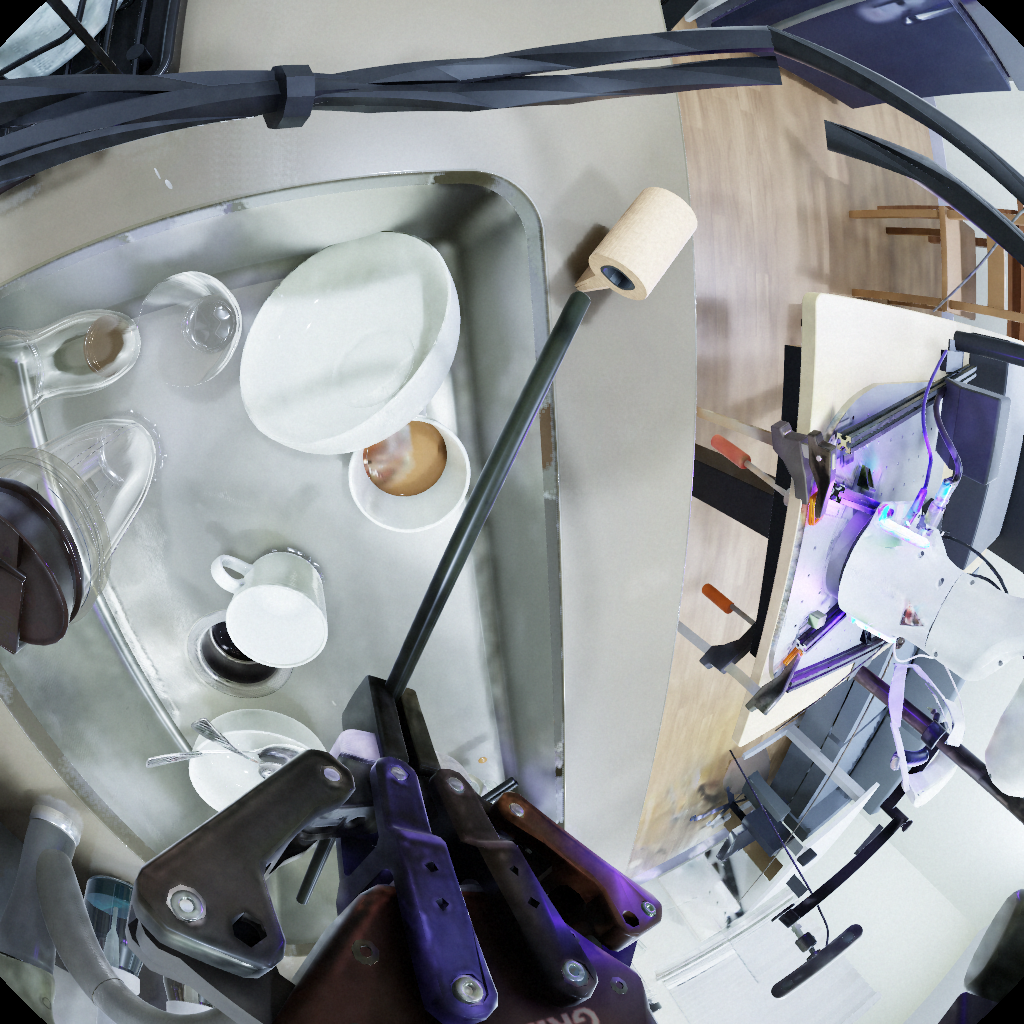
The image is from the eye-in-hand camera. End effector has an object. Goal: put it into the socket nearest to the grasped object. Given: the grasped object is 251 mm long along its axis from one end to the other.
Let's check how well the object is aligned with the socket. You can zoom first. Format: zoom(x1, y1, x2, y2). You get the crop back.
zoom(510, 230, 650, 370)
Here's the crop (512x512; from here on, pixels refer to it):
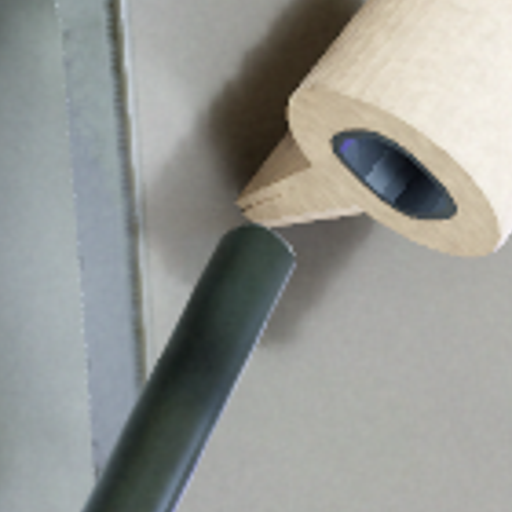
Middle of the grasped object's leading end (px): (261, 243)
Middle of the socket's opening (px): (393, 175)
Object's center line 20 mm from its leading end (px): (193, 379)
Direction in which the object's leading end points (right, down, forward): [0.41, -0.89, 0.21]
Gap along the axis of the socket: 18.2 mm
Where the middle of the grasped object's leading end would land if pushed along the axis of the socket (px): (352, 123)
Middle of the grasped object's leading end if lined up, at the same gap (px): (304, 294)

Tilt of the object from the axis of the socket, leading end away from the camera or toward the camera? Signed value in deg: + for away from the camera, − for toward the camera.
20

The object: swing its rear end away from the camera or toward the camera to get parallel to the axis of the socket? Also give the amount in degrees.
20° away

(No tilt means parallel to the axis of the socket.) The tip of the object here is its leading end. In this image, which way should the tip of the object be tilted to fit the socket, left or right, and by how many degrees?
Right, 8 degrees

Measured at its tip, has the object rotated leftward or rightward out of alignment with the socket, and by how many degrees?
Leftward, 8°

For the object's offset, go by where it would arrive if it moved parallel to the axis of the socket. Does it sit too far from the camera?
No.

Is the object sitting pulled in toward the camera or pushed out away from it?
Pulled in toward the camera, 5.4 mm.
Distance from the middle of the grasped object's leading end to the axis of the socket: 8.8 mm
